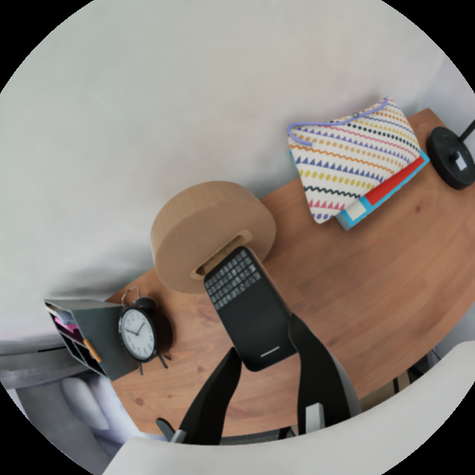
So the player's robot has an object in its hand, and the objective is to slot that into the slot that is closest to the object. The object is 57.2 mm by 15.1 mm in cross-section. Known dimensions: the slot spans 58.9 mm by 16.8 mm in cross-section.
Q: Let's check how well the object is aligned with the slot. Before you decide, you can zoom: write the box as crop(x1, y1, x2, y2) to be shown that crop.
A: crop(150, 190, 340, 380)
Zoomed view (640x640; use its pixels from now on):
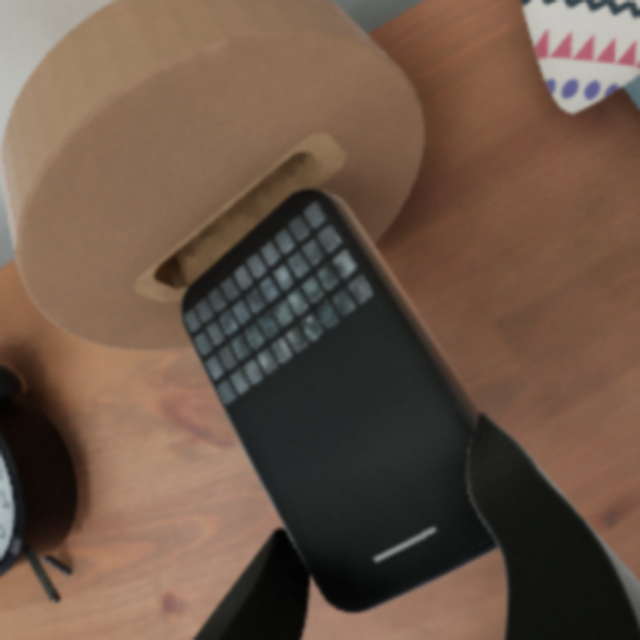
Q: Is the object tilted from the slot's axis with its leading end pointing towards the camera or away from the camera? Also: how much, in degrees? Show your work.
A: If it were straight, the object would be seen about 55° from end-on
It's seen about 64° from end-on
Its rear end leans 64 - 55 = 9° away from the camera, so its leading end points towards the camera
=> towards, 9°
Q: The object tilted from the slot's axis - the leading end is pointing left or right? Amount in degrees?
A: 0°
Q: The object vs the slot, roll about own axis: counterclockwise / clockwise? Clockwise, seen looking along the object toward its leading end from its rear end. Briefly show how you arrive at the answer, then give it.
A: Across its leading end, its midline runs from (191, 293) to (311, 186)
Matched to the slot, that would run from (182, 292) to (319, 190)
So it's rolled about 10° counterclockwise
=> counterclockwise
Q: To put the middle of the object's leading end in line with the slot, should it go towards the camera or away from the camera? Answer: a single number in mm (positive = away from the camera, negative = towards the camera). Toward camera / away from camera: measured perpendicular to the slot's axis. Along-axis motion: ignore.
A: 2.1
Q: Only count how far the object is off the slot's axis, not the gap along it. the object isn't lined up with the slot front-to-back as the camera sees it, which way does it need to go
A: back, away from the camera
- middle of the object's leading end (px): (248, 243)
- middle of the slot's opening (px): (238, 224)
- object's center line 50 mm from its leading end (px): (336, 401)
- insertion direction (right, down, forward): [-0.43, -0.65, 0.63]
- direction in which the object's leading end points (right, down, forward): [-0.46, -0.73, 0.51]
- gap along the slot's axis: 8.9 mm
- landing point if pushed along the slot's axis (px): (236, 220)
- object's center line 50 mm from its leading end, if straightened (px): (332, 395)
